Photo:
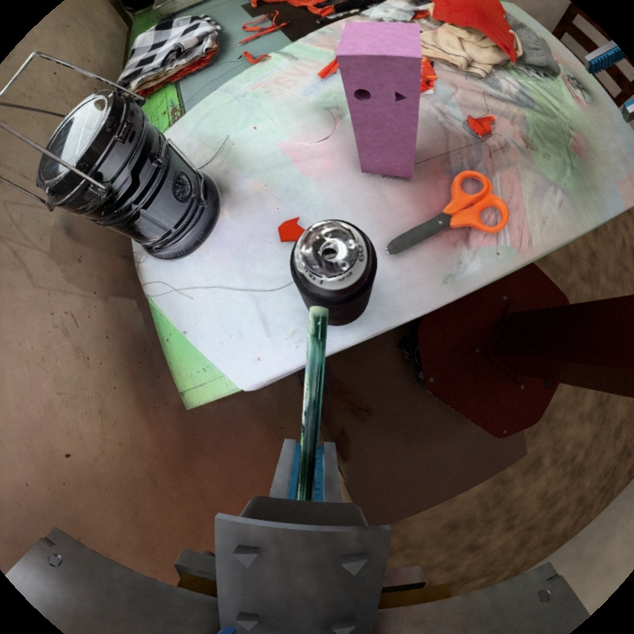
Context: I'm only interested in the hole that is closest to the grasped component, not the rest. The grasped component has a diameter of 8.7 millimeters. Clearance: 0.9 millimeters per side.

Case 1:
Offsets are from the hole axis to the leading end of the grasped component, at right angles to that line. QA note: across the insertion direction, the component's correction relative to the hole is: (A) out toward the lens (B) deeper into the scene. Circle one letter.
A

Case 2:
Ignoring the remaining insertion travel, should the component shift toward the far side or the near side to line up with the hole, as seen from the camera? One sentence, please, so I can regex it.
It should shift toward the near side.

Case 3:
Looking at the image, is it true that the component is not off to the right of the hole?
Yes

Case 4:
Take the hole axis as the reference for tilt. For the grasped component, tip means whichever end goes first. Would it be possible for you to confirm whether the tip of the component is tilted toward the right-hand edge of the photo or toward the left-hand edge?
It is tilted toward the left-hand edge.

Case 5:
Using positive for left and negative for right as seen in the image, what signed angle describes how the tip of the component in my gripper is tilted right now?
7°

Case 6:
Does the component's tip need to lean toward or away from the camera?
It needs to lean away from the camera.

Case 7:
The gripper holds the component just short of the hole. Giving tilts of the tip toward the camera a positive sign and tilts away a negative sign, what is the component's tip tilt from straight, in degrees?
+3°

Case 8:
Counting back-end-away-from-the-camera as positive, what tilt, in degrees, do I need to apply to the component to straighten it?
-3 degrees
